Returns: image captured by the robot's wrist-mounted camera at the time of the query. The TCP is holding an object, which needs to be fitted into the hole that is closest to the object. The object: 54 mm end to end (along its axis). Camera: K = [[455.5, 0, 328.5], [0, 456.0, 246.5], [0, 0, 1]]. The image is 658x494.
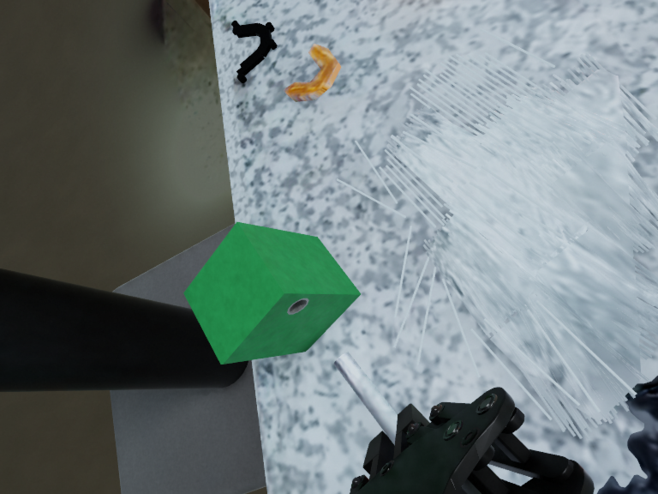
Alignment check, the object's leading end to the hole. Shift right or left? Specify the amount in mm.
Left, 3.0 mm
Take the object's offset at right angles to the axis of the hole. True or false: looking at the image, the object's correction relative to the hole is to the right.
False
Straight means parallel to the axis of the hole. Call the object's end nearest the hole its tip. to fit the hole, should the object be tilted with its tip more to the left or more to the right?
right
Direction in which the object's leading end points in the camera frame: [-0.59, -0.68, 0.43]
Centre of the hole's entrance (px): (298, 306)
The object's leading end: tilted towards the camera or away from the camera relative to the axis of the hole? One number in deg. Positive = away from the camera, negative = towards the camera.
-2
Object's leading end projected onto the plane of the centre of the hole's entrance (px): (302, 301)
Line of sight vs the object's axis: 76°
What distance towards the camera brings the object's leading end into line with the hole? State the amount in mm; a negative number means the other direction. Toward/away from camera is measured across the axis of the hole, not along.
-1.8
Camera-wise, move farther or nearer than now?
Farther
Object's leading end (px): (341, 358)
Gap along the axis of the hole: 30.8 mm
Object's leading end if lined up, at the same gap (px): (336, 363)
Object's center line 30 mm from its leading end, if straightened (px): (385, 423)
